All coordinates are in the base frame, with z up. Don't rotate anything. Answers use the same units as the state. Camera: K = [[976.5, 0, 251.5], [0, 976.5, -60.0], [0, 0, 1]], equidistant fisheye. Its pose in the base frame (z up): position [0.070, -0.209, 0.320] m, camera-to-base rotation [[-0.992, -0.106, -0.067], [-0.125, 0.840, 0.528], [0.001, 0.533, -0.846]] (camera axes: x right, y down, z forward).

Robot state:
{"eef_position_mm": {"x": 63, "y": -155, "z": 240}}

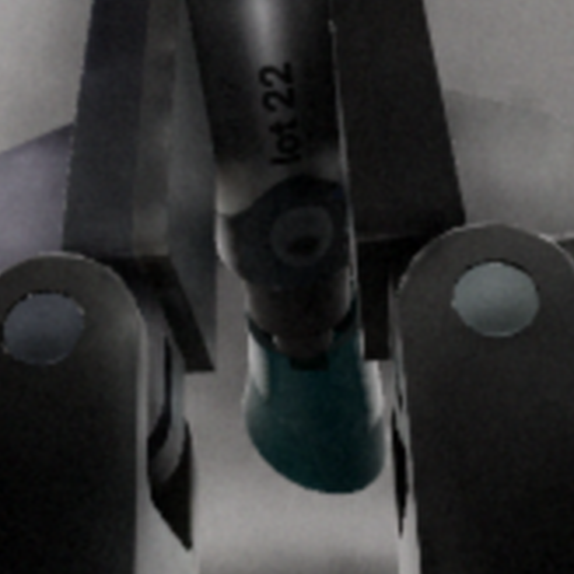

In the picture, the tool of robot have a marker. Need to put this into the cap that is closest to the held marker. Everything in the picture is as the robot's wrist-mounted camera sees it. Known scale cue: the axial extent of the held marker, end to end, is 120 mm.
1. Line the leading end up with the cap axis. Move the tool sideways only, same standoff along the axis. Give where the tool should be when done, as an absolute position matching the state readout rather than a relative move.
{"x": 64, "y": -155, "z": 230}
